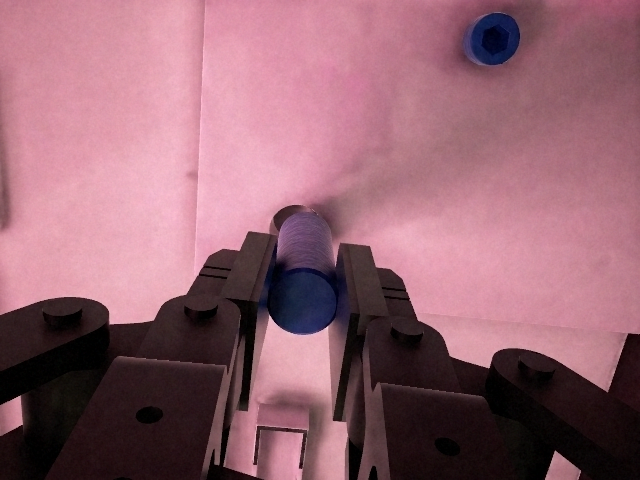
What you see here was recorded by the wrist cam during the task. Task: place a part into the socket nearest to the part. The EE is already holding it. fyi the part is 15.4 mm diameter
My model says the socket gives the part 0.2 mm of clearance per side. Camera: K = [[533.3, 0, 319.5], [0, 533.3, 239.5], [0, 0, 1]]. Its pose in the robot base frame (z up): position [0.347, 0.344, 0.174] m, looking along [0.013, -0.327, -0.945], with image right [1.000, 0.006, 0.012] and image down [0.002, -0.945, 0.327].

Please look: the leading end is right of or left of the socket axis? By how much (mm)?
right, 2.7 mm
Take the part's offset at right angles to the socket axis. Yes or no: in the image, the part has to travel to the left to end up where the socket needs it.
Yes
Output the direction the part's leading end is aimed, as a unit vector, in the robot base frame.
[-0.01, -0.04, -1.00]
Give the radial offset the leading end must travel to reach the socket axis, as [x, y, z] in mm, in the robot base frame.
[-2.7, 0.5, 0.0]
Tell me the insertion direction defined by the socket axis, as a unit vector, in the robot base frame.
[0.00, 0.00, -1.00]
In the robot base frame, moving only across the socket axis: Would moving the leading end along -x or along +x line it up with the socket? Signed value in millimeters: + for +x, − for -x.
-2.7
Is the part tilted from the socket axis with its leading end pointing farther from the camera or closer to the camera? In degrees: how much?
farther, 2°
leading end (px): (305, 236)
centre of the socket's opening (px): (296, 230)
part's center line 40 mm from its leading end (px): (303, 287)
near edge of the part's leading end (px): (307, 211)
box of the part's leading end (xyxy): [279, 211, 331, 260]
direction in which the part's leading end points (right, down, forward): [-0.02, -0.29, 0.96]
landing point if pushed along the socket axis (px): (305, 232)
